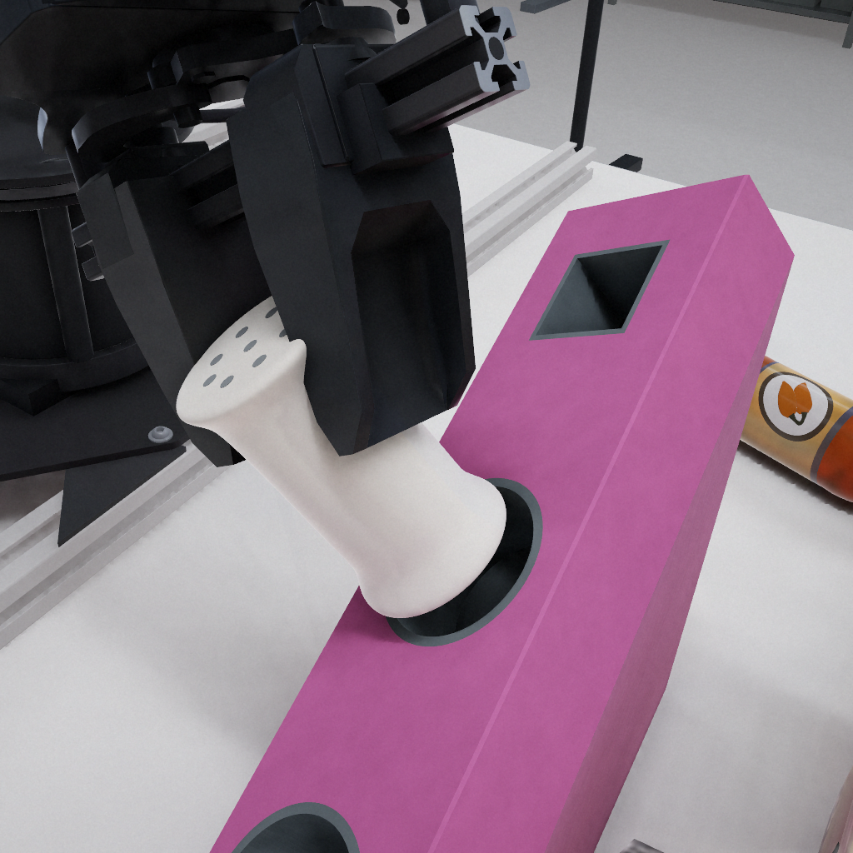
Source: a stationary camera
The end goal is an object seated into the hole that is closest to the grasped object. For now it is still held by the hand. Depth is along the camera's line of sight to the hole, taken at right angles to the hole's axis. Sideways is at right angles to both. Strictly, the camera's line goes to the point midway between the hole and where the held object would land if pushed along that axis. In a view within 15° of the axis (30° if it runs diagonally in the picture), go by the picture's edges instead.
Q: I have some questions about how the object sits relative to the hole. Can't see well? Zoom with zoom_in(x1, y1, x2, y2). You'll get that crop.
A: zoom_in(90, 333, 610, 853)
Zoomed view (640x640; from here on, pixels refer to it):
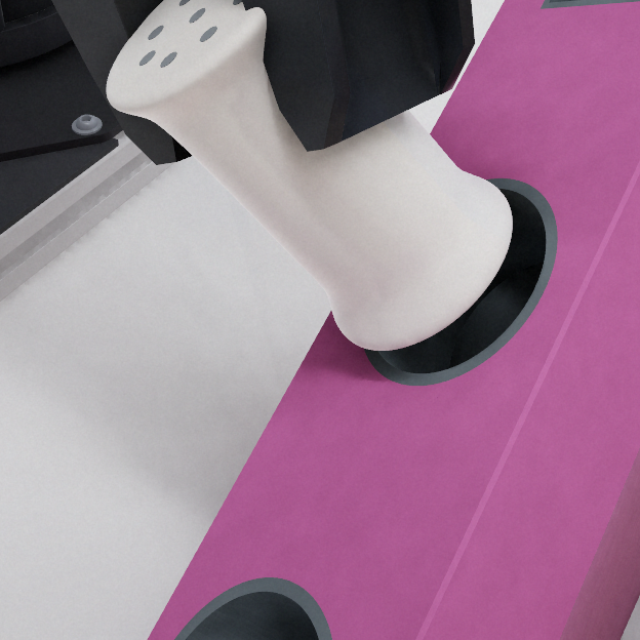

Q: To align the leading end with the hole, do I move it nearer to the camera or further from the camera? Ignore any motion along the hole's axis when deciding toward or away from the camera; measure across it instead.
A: Nearer

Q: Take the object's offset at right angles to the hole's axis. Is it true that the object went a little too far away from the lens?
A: Yes

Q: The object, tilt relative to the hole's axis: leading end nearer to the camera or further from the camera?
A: Nearer

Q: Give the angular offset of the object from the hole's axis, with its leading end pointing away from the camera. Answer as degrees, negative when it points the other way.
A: -3

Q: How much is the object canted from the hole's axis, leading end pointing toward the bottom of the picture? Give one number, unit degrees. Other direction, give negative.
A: 5

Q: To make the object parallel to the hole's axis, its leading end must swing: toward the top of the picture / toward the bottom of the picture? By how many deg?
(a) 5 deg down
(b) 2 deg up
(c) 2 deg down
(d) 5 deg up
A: d

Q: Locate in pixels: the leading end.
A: (425, 265)

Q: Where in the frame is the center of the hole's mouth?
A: (454, 277)

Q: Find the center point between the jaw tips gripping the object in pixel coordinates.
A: (306, 124)

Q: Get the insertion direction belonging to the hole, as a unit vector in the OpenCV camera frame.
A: [0.60, 0.60, 0.53]

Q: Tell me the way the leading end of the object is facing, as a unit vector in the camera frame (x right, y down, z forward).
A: [0.57, 0.67, 0.47]

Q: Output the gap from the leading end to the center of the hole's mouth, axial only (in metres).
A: 0.004 m

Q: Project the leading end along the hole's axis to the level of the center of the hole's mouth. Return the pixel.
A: (442, 281)
